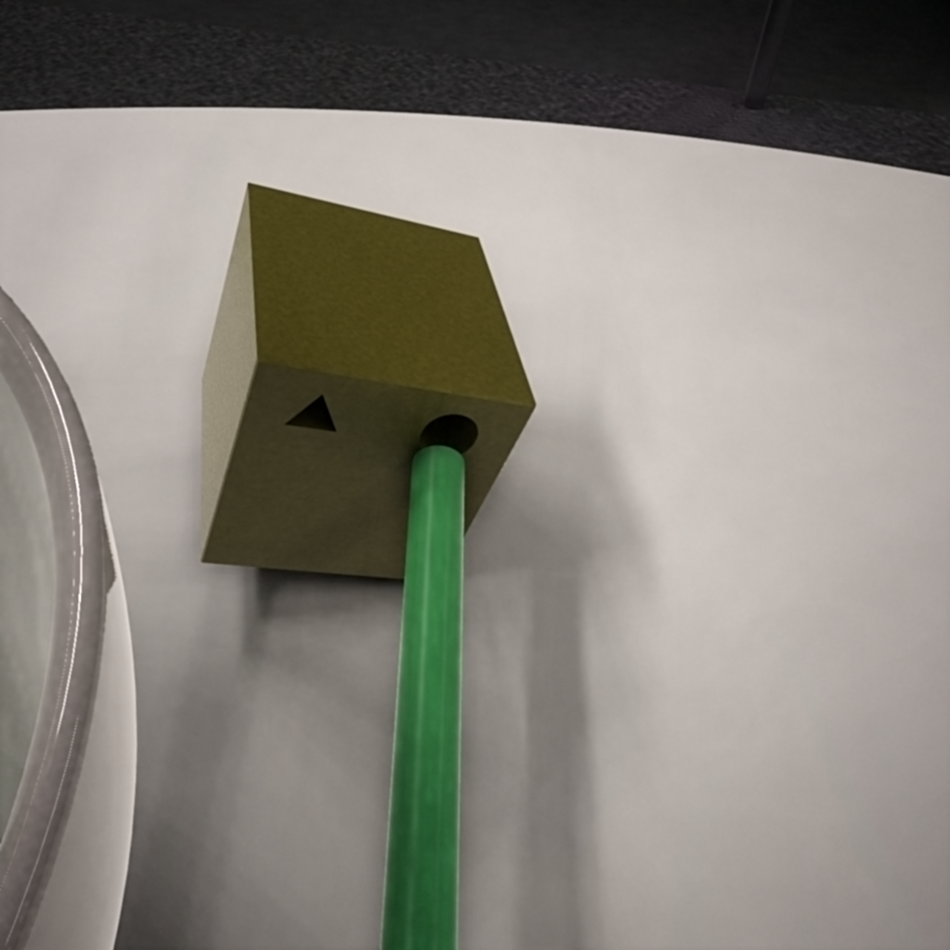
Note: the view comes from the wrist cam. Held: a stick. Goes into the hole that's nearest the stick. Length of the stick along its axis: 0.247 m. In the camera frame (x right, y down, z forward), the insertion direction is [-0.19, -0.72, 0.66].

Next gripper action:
Tilt the stick's tail end 11 degrees right, pivoting on its leading end. Move the stick 2.5 mm right and 4.3 mm to the near side. Then slide it straight in.
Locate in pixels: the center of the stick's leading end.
(438, 463)
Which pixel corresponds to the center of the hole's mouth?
(448, 436)
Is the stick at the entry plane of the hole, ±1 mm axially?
Yes
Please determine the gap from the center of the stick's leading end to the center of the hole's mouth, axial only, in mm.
1.0 mm
